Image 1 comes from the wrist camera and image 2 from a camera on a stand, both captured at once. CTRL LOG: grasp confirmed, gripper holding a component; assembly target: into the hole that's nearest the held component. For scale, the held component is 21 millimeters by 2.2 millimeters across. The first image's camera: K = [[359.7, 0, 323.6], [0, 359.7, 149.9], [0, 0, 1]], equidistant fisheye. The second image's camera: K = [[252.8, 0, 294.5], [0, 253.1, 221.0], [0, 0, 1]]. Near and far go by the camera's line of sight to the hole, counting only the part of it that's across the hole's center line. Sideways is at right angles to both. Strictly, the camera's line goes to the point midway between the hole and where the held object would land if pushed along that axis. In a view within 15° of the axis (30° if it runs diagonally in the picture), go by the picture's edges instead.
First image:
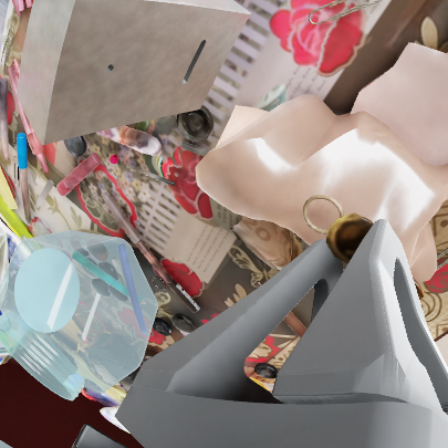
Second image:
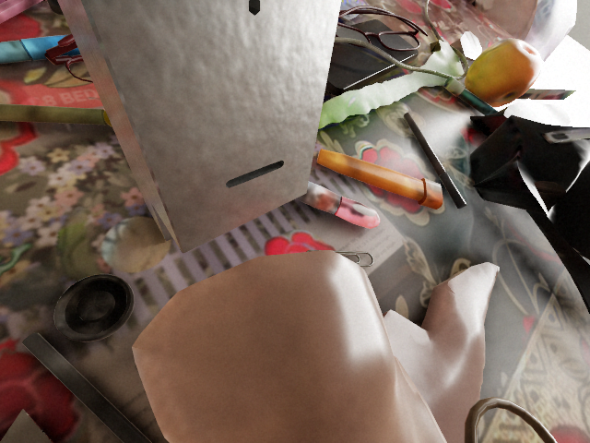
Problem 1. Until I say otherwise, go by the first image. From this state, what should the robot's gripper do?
Swing the component's back end 4.0 deg closer to the camera, pivoting on its leading end. Move the component 9.2 mm up in the image. Then push it straight in.
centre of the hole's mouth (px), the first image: [193, 62]
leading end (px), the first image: [306, 200]
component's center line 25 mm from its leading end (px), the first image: [360, 246]
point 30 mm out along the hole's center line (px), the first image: [241, 106]
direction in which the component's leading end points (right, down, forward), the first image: [-0.76, -0.65, 0.09]
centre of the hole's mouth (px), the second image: [256, 173]
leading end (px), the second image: [470, 408]
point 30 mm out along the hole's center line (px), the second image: [320, 233]
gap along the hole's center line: 72.1 mm
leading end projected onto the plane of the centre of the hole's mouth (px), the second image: [234, 168]
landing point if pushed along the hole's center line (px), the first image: [178, 78]
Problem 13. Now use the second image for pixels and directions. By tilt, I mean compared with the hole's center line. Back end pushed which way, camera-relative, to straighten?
Toward the camera.
